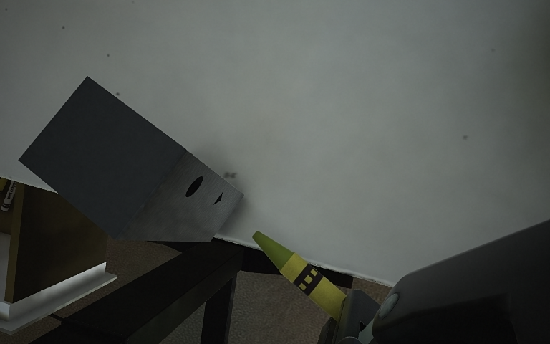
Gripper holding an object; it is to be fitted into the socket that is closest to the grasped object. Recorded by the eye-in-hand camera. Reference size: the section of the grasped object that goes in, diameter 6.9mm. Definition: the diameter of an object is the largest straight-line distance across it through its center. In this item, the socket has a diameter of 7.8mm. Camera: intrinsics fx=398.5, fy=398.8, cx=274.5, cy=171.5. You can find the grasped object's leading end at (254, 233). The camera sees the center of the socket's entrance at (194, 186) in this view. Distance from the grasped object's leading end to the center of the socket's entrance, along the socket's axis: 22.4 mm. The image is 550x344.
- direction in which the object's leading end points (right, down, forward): [-0.76, -0.61, 0.20]
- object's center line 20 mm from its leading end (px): (303, 275)

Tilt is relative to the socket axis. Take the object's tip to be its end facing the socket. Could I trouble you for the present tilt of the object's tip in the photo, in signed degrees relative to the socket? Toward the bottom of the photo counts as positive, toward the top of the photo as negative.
-3°

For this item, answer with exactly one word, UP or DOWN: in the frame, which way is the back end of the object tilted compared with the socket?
DOWN

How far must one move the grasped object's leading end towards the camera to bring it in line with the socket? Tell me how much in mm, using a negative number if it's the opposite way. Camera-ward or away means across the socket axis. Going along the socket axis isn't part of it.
9
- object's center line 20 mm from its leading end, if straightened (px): (305, 272)
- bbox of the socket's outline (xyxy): [185, 176, 203, 197]
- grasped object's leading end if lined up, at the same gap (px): (252, 230)
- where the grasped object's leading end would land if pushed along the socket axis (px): (200, 192)

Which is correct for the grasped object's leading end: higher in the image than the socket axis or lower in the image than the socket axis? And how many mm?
0 mm
